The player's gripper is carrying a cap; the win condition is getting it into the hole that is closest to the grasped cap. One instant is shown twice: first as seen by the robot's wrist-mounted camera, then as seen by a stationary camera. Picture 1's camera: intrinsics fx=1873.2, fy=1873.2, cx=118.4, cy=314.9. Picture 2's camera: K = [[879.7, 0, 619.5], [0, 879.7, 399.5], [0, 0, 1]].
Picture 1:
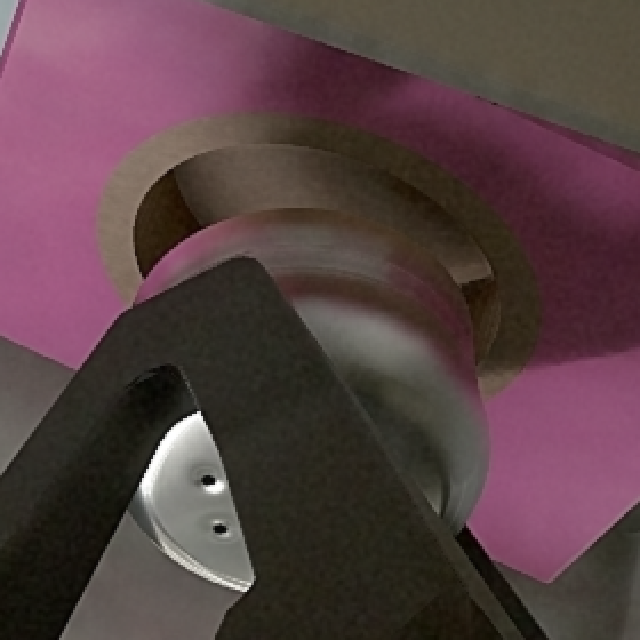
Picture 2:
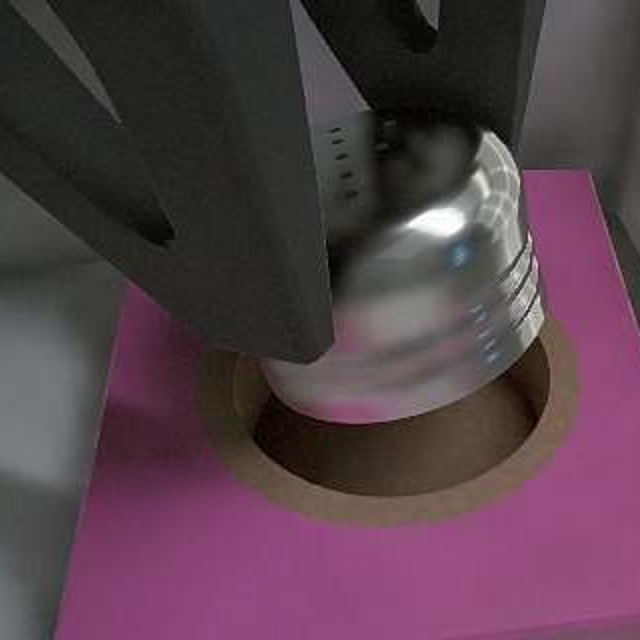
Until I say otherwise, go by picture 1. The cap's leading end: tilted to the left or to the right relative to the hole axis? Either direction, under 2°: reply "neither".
Left
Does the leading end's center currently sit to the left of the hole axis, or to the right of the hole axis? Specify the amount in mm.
Right, 0.9 mm
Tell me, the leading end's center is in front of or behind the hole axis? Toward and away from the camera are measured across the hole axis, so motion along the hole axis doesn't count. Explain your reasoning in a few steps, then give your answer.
Picture 1: leading end at (298, 345), hole at (311, 281)
Picture 2: leading end at (408, 323), hole at (397, 370)
Let g be the gap along the axis, d the offset away from picture 1's camera, and s the offset to the right in picture 1
s ≈ 0.9 mm
In picture 1 it looks 6.3 mm out along the axis: 0.77 g + 0.63 d = 6.3
In picture 2 it looks 1.5 mm across the axis (right is positive): 0.99 d - 0.15 s = 1.5
Solving: g = 6.8 mm, d = 1.7 mm
Final answer: Behind
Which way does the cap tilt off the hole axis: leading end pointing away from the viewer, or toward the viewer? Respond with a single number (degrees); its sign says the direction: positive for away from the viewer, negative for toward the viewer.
+14
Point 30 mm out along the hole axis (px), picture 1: (224, 528)
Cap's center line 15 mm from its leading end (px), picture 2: (364, 211)
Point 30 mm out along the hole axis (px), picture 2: (384, 158)
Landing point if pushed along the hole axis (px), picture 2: (409, 362)
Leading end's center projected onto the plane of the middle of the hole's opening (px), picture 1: (316, 294)
